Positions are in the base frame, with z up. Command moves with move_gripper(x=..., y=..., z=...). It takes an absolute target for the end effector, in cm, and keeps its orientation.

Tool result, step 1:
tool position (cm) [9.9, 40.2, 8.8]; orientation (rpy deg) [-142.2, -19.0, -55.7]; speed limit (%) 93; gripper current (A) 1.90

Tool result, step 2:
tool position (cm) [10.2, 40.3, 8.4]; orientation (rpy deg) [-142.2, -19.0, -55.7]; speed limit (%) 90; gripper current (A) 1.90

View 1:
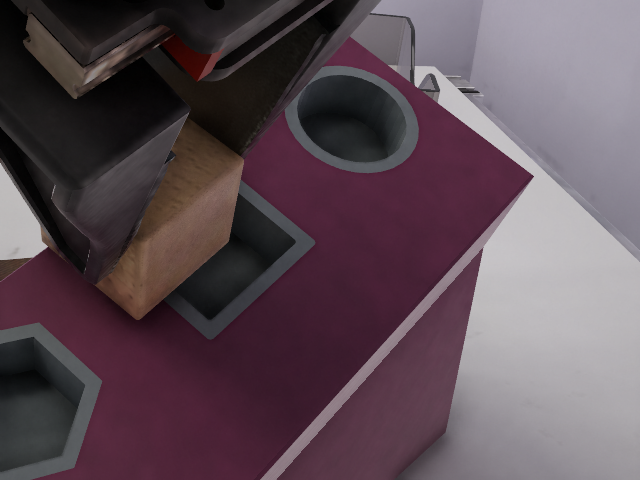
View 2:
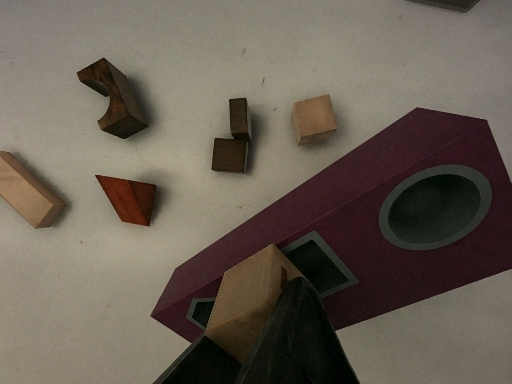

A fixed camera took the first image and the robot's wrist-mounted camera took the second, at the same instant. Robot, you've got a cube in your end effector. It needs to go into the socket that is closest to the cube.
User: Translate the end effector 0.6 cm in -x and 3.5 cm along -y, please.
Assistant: move_gripper(x=9.6, y=36.8, z=8.4)
